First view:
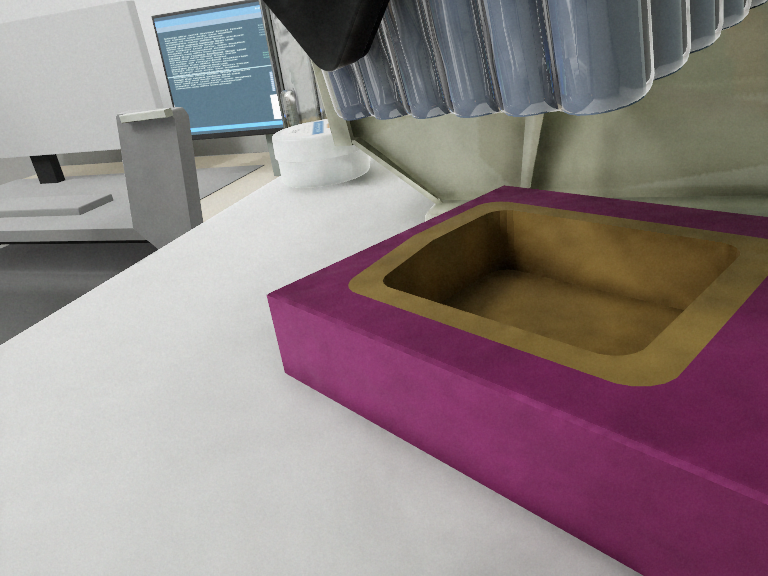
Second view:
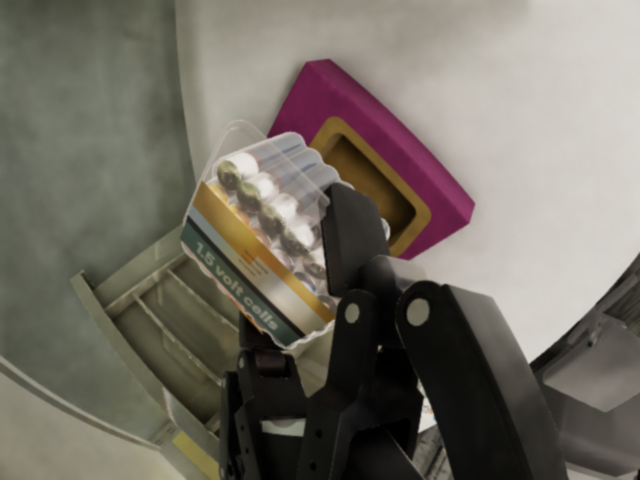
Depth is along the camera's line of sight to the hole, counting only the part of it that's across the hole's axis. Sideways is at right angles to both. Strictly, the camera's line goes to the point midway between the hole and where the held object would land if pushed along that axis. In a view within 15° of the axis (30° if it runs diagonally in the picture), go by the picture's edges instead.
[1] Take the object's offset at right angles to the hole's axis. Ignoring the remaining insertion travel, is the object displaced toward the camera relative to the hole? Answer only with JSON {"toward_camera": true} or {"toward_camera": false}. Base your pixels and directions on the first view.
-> {"toward_camera": true}
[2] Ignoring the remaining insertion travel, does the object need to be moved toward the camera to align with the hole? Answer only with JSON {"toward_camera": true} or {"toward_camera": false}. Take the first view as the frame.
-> {"toward_camera": false}
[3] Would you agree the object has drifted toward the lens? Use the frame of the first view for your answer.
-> Yes
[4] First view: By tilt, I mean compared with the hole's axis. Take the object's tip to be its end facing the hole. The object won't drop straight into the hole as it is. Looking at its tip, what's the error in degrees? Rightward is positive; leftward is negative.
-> +8°
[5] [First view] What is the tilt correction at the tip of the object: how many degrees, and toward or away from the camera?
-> 7° toward the camera
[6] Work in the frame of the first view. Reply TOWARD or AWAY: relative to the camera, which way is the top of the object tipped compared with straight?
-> TOWARD
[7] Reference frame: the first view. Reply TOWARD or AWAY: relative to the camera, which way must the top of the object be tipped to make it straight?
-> AWAY
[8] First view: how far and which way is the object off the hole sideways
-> 3 mm left
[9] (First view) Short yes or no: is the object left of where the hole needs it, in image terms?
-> Yes
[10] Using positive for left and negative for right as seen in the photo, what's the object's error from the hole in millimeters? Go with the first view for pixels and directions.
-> +3 mm
